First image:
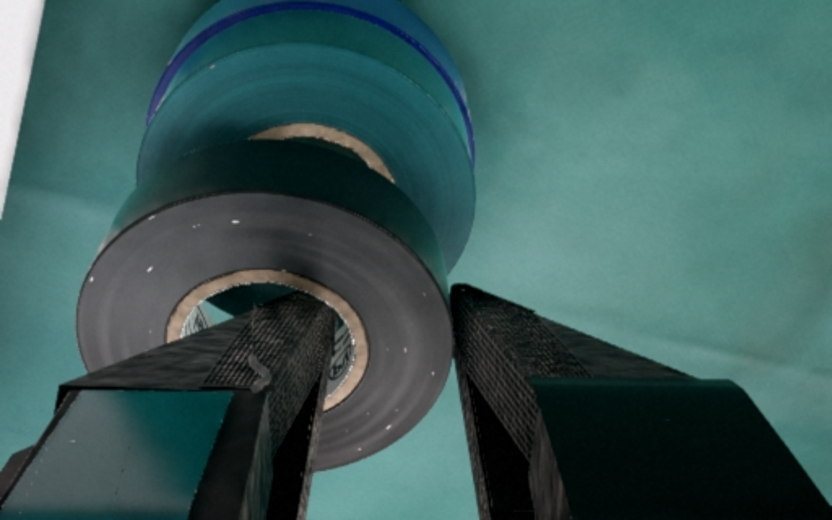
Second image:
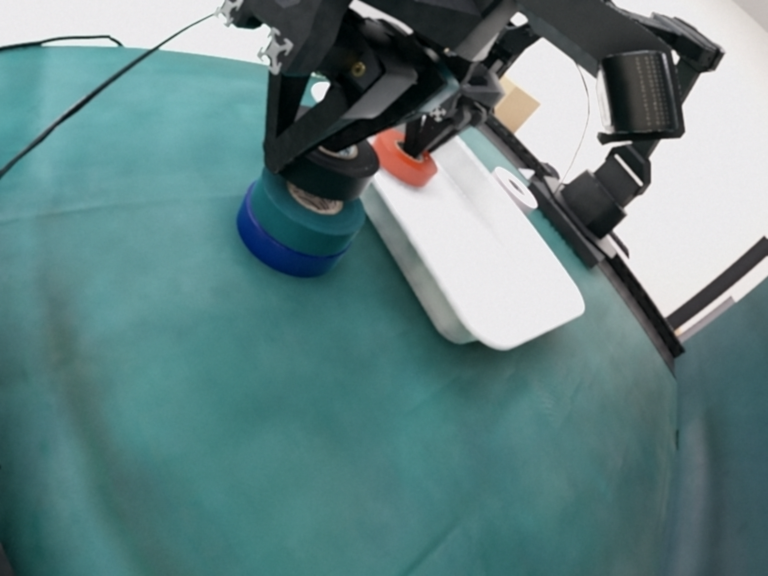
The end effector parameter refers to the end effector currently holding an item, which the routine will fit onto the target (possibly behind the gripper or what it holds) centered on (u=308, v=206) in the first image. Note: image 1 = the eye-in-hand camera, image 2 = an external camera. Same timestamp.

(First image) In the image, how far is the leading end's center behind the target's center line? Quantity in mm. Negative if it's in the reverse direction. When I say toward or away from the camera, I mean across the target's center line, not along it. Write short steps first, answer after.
The first image: leading end at (278, 290), target at (308, 206)
The second image: leading end at (315, 161), target at (315, 191)
Let g be the gap along the axis, d the offset away from the first image's camera, and s the offset to the right in the first image
s ≈ -3.1 mm
In the first image it looks 18.2 mm out along the axis: 0.53 g + 0.85 d + 0.01 s = 18.2
In the second image it looks 15.3 mm out along the axis: 0.85 g + 0.31 d - 0.43 s = 15.3
Solving: g = 11.1 mm, d = 14.5 mm
So: 14.5

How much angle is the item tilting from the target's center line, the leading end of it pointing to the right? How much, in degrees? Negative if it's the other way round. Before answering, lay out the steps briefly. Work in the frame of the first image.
Leading end at (278, 290)
10 mm back along its center line: (273, 321)
If it were straight, that would be at (272, 321)
The difference has a component of 0.6 px to the right
At about 5.16 px/mm, that's 0.6 / 5.16 = 0.1 mm
Its back end leans asin(0.1 / 10) = 1° that way, so its leading end points to the left
So: -1

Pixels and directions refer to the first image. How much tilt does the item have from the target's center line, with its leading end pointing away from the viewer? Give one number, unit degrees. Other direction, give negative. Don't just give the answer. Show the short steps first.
Leading end at (278, 290)
10 mm back along its center line: (273, 321)
If it were straight, that would be at (272, 321)
The difference has a component of 0.3 px toward the viewer
At about 3.91 px/mm, that's 0.3 / 3.91 = 0.1 mm
Its back end leans asin(0.1 / 10) = 1° that way, so its leading end points away from the viewer
So: 1
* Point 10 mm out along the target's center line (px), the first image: (303, 232)
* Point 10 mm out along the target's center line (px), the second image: (323, 179)
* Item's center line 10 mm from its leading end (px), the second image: (322, 149)
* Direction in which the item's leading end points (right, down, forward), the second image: [-0.54, 0.58, 0.62]
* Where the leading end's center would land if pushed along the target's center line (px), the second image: (307, 175)
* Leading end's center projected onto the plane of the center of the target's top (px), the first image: (284, 259)
